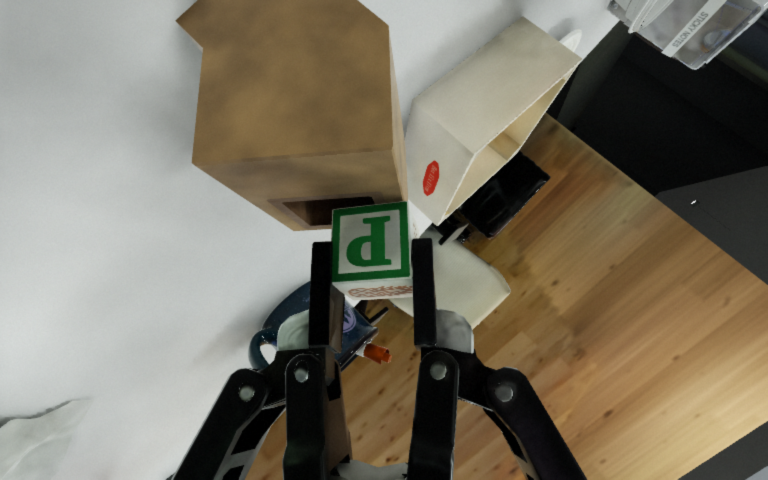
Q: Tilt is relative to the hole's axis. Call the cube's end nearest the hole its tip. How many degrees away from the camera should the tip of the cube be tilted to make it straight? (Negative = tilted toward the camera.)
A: -8°
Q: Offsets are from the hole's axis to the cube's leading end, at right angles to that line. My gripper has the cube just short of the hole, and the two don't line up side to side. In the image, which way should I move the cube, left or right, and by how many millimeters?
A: Left, 16.7 mm
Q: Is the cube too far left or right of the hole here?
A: right
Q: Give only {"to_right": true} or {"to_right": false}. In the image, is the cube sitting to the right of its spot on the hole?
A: {"to_right": true}
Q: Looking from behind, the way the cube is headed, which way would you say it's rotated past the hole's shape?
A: Counterclockwise.
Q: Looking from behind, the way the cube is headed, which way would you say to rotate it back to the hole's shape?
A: Clockwise.
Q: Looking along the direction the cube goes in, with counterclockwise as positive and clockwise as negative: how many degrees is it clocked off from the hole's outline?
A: 6°
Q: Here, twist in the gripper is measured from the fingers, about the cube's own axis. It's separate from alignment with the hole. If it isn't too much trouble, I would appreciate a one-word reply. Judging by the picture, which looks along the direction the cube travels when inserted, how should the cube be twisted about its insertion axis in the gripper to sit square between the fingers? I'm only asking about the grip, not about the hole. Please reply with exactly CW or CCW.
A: CW
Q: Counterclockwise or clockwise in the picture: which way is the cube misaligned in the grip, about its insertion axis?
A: counterclockwise
